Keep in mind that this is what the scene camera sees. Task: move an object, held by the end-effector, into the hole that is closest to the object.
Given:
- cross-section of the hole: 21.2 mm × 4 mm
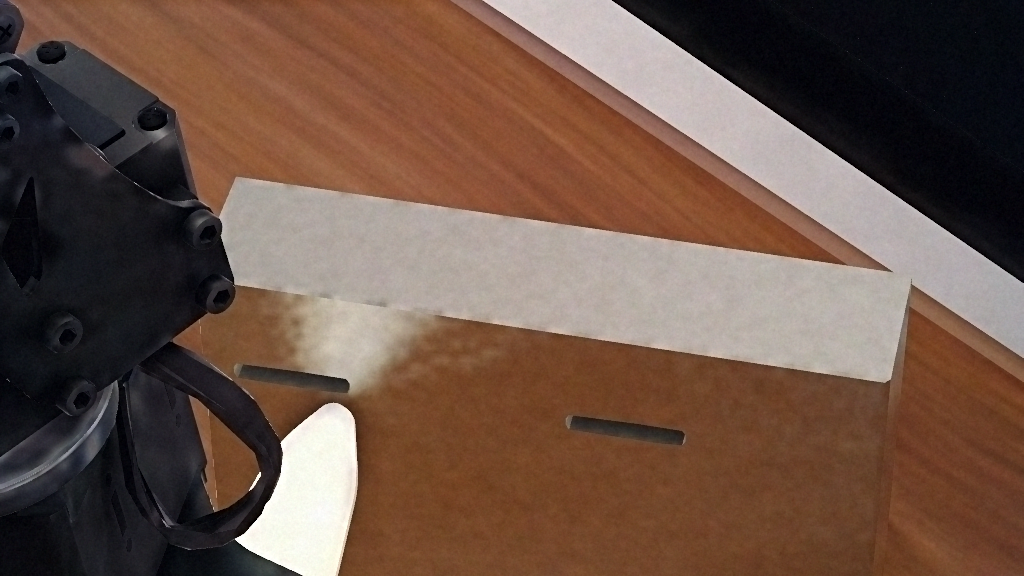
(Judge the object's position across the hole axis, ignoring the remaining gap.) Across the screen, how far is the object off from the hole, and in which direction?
8.6 mm to the right
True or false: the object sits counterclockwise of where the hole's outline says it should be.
True.
